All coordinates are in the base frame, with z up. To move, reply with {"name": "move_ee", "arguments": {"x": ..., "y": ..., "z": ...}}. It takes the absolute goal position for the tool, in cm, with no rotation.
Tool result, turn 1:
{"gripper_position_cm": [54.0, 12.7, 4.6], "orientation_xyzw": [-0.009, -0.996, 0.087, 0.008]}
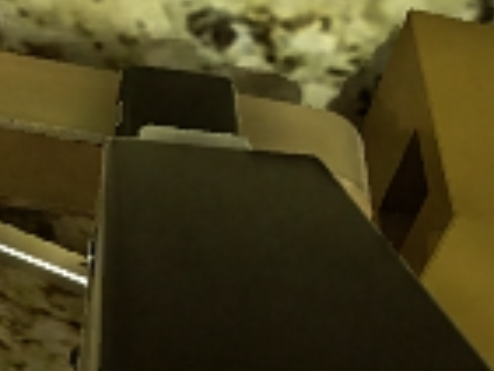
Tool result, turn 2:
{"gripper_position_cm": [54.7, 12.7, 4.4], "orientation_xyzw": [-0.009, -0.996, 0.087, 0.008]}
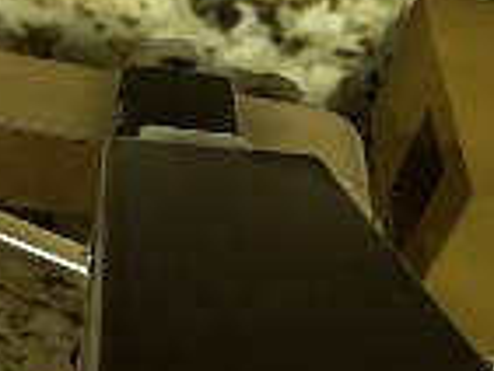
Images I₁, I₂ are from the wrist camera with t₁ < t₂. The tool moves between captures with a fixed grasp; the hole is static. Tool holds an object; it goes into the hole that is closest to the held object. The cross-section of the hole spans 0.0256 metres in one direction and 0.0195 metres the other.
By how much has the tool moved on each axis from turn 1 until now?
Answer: [0.7, 0.0, -0.2]
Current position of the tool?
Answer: [54.7, 12.7, 4.4]
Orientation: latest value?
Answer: [-0.009, -0.996, 0.087, 0.008]
